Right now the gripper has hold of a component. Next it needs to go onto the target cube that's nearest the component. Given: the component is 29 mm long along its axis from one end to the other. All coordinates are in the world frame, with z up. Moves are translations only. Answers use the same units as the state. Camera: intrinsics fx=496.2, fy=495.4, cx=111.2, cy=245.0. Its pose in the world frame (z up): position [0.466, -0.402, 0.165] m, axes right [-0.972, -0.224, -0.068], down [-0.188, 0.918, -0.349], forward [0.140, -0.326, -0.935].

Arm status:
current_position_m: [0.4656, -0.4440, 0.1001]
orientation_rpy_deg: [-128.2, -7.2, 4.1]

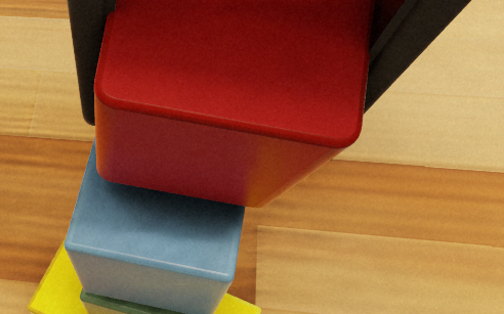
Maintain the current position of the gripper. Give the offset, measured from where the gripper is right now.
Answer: [0.0000, 0.0000, 0.0000]
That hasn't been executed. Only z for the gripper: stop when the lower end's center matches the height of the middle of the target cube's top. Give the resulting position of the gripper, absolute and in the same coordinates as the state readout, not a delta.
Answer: [0.4656, -0.4440, 0.0942]
